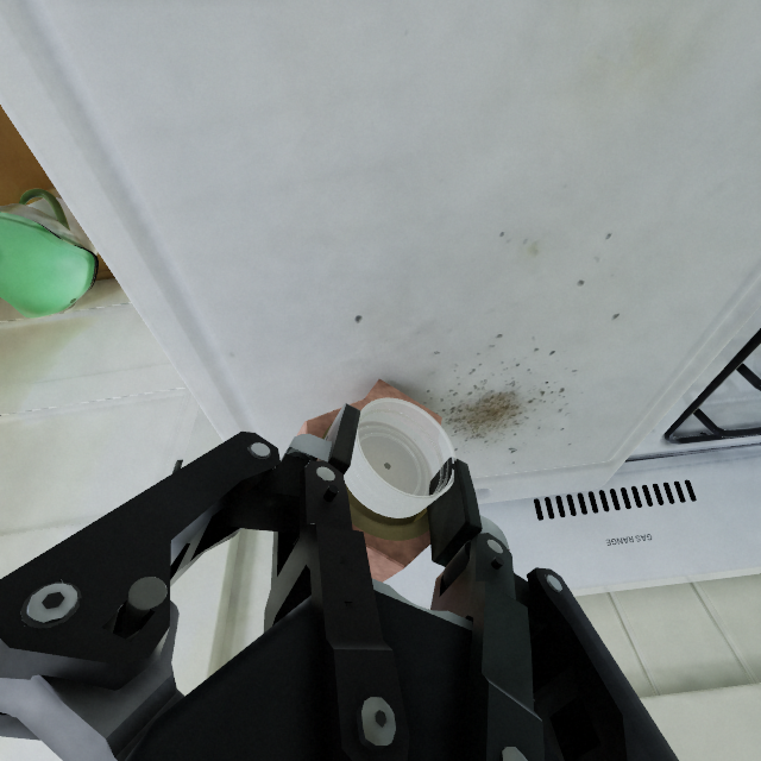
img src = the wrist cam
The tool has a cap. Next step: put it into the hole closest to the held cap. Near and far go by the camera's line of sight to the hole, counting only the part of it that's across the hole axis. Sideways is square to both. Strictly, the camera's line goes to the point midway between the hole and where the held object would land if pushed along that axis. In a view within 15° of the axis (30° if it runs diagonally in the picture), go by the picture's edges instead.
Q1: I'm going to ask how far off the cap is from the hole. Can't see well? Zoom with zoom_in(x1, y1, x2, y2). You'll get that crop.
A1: zoom_in(280, 390, 520, 630)
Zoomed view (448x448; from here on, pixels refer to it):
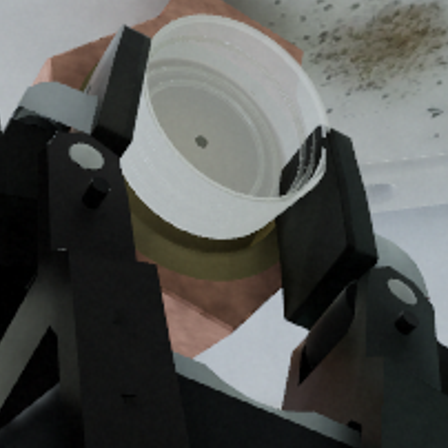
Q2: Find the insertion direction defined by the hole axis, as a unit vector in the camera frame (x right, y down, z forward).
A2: [-0.44, 0.63, 0.64]
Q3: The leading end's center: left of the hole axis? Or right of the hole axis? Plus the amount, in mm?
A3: 0 mm
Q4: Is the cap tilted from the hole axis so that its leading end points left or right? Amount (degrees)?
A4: 0.0°
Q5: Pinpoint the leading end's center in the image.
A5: (199, 143)
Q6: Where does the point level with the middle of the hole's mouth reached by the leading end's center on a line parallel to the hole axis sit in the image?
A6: (191, 152)
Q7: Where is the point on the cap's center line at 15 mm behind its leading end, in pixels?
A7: (233, 108)
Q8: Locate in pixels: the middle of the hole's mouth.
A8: (197, 146)
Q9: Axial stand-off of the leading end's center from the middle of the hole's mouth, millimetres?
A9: 4 mm
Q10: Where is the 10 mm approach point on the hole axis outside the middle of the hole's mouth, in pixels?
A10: (217, 124)
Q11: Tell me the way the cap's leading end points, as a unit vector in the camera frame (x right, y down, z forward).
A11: [-0.45, 0.63, 0.63]
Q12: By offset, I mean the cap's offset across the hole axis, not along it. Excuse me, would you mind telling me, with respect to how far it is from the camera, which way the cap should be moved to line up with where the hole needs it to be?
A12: Farther from the camera
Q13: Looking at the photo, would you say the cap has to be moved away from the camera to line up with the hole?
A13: Yes
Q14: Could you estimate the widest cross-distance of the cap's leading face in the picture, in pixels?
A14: 202 px
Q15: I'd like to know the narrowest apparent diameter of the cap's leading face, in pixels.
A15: 151 px
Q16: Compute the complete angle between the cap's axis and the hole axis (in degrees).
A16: 0.4°
